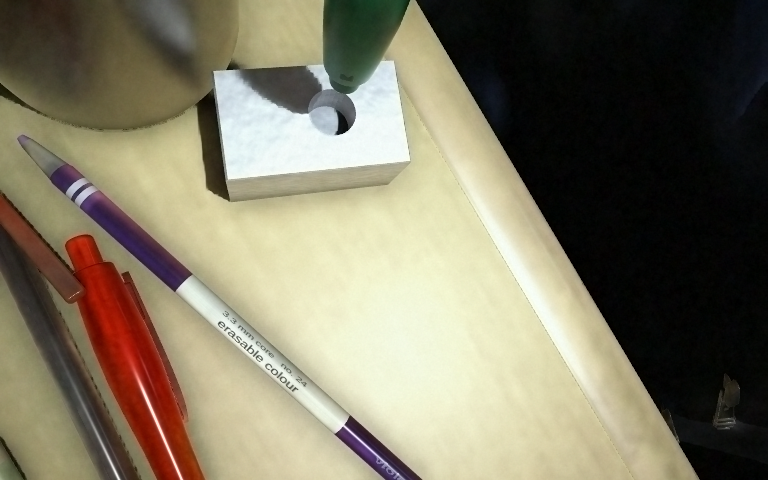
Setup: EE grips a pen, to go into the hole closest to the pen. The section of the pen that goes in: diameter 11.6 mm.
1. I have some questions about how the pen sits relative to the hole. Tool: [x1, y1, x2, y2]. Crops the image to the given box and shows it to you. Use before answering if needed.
[250, 0, 440, 190]
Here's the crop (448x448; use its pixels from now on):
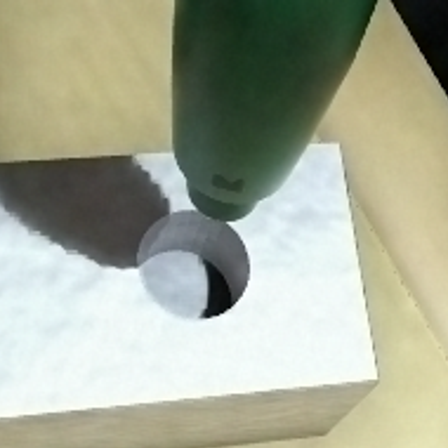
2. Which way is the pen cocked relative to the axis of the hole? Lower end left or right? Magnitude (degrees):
right, 3°
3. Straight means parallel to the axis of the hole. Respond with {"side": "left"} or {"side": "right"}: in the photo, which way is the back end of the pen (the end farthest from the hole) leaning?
{"side": "left"}
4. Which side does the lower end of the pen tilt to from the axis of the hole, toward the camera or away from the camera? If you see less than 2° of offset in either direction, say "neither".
neither
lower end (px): (222, 192)
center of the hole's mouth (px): (194, 264)
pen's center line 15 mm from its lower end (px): (242, 115)
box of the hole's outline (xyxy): [137, 210, 249, 319]
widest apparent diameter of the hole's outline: 115 px
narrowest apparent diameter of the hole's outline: 106 px
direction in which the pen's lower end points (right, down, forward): [-0.18, 0.16, 0.97]
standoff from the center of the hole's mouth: 21.1 mm
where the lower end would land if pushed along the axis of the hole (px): (193, 267)
